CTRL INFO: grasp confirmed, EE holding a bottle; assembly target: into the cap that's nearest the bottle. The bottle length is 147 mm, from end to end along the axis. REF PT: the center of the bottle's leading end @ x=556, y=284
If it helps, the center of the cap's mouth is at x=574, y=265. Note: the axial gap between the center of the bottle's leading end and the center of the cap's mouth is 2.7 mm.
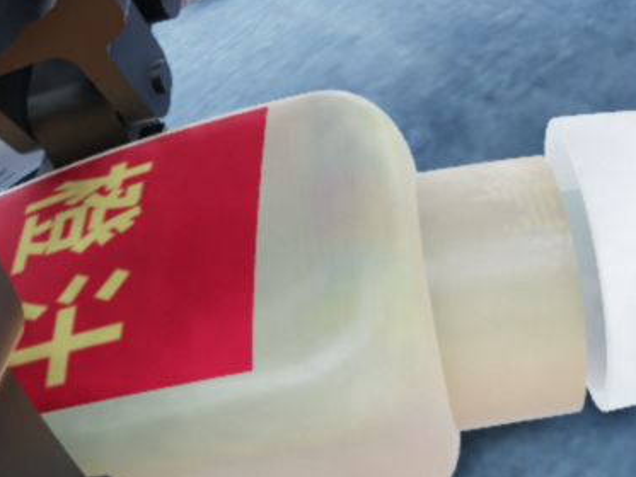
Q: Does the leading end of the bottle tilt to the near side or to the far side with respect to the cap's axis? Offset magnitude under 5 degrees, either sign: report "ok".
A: ok
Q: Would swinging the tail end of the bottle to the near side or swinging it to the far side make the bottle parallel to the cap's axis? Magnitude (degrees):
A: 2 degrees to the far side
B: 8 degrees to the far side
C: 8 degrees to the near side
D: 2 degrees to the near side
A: A
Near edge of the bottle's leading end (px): x=580, y=282
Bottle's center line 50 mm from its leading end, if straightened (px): x=213, y=353
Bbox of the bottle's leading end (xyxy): [532, 155, 587, 411]
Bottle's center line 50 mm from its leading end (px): x=205, y=346
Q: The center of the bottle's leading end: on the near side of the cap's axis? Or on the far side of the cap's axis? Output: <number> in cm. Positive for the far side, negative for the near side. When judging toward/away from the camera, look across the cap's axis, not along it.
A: 0.16
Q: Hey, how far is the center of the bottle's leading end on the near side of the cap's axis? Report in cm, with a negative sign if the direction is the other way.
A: -0.16
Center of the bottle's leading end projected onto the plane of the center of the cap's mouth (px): x=575, y=280
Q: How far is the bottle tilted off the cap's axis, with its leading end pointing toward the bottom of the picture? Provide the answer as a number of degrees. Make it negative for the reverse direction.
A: 1
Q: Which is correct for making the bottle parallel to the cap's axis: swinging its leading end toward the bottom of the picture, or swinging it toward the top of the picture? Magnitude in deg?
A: Up, 1 degree
